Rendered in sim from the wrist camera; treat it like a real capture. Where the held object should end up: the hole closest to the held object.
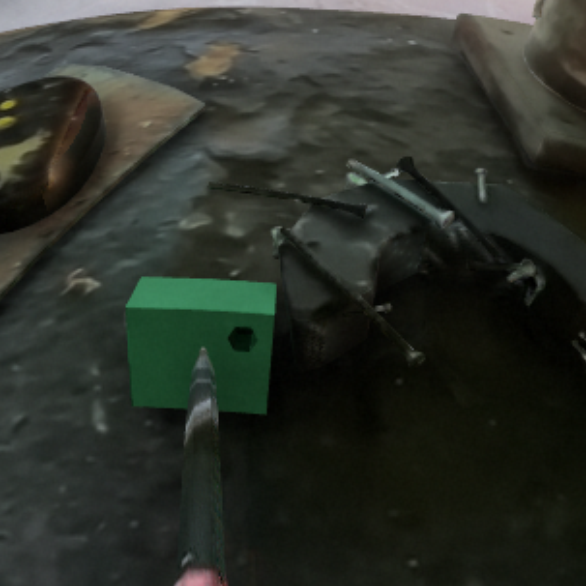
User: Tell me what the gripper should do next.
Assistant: Swing the held object's rear end 6 degrees left, pivoting on its leading end. Shift the held object 9 mm right and 3 mm to the far side. Then guide it straight in.
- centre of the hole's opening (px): (242, 339)
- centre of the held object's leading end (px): (203, 349)
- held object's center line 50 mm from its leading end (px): (204, 469)
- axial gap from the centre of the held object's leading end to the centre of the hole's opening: 16 mm
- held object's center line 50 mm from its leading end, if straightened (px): (175, 467)
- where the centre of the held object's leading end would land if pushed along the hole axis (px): (209, 323)
